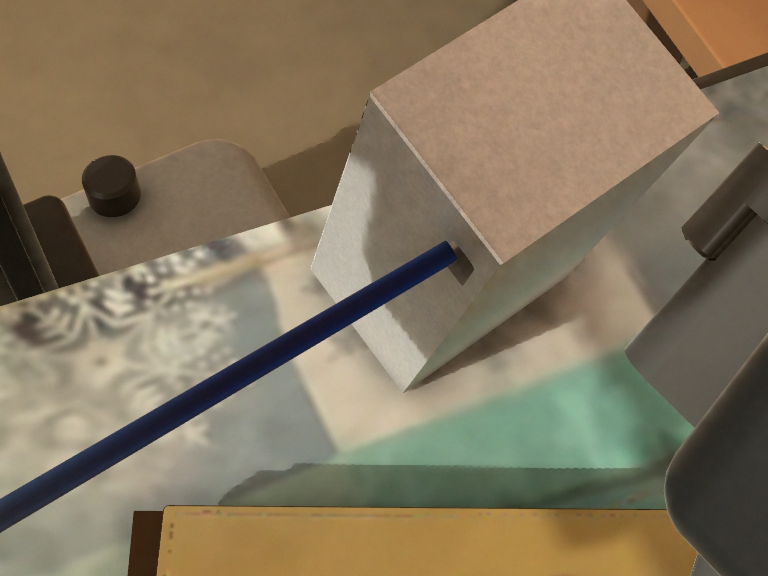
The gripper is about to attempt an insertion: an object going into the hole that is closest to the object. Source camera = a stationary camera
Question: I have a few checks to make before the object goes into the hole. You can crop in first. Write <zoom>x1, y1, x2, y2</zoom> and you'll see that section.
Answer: <zoom>250, 130, 510, 390</zoom>
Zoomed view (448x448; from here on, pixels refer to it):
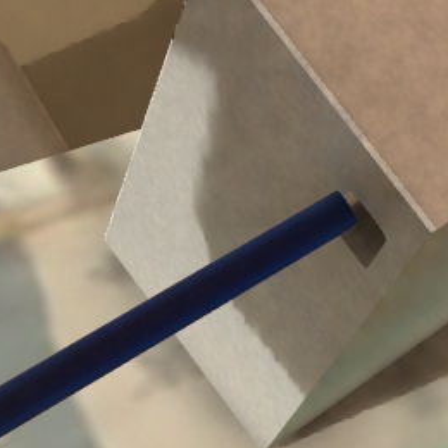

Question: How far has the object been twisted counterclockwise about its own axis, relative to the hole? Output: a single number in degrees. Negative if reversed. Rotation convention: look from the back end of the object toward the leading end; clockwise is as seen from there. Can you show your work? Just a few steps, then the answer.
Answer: Across its leading end, its midline runs from [321, 198] to [341, 234]
Matched to the hole, that would run from [319, 200] to [343, 232]
So it's rolled about 11° clockwise
Answer: -11

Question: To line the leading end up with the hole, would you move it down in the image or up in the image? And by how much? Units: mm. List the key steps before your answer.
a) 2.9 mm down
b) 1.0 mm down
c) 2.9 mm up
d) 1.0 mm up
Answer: Leading end at [331, 216], hole at [357, 229]
Gap along the axis ≈ 3.1 mm
Pushed straight in, it lands at [352, 201]
Its miss has a component of 25.6 px up in the image
Scale that way ≈ 8.97 px/mm
Offset = 25.6 / 8.97 = 2.9 mm
Answer: a

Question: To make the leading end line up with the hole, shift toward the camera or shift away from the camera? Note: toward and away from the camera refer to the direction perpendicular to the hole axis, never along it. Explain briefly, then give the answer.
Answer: Leading end at [331, 216], hole at [357, 229]
Gap along the axis ≈ 3.1 mm
Pushed straight in, it lands at [352, 201]
Its miss has a component of 11.4 px toward the camera
Scale that way ≈ 3.26 px/mm
Offset = 11.4 / 3.26 = 3.5 mm
Answer: away

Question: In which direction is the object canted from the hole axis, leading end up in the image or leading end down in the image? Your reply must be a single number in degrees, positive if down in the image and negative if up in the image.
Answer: +3

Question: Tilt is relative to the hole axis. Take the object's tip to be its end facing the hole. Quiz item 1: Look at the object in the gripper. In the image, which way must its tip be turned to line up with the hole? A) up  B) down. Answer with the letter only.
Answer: A

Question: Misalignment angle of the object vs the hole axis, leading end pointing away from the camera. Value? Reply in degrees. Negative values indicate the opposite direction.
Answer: +12

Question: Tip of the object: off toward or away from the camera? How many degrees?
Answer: Away, 12°
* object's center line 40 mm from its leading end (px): [46, 384]
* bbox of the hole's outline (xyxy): [328, 187, 388, 270]
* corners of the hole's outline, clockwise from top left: [349, 187], [388, 238], [366, 270], [328, 221]
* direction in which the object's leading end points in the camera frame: [0.75, -0.44, 0.50]
